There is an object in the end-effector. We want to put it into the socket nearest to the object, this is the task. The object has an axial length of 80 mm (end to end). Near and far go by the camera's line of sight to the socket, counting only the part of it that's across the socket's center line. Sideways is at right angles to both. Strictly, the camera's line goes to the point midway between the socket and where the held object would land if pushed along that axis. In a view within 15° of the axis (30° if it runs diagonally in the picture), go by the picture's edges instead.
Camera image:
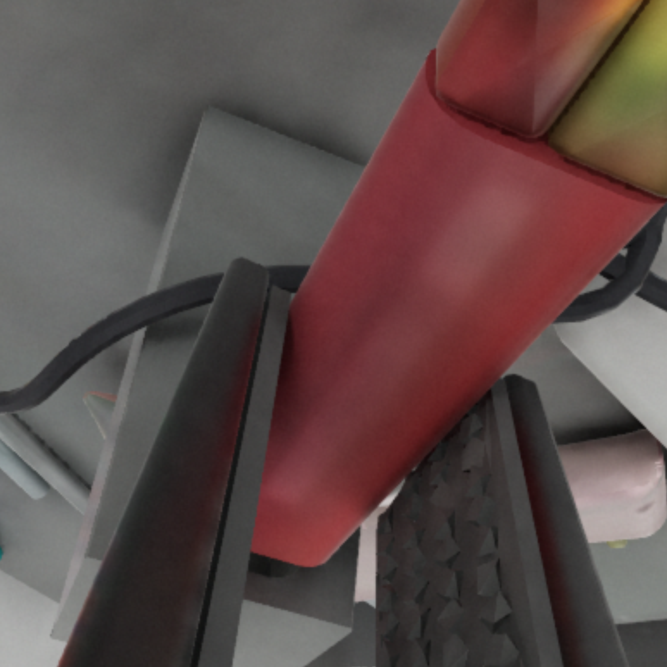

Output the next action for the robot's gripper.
Tilt the object's tail end 3 deg nearer to the camera, pivoting on its leading end. Shift the object 3 mm to the left. Then push it straight in.
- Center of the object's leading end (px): [259, 521]
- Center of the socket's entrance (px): [229, 519]
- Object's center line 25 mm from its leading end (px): [335, 419]
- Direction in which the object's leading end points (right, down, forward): [-0.33, 0.49, 0.80]
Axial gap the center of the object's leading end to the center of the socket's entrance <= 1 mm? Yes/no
No
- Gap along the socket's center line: 5 mm
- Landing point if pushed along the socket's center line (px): [249, 535]
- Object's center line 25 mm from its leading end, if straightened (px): [334, 428]
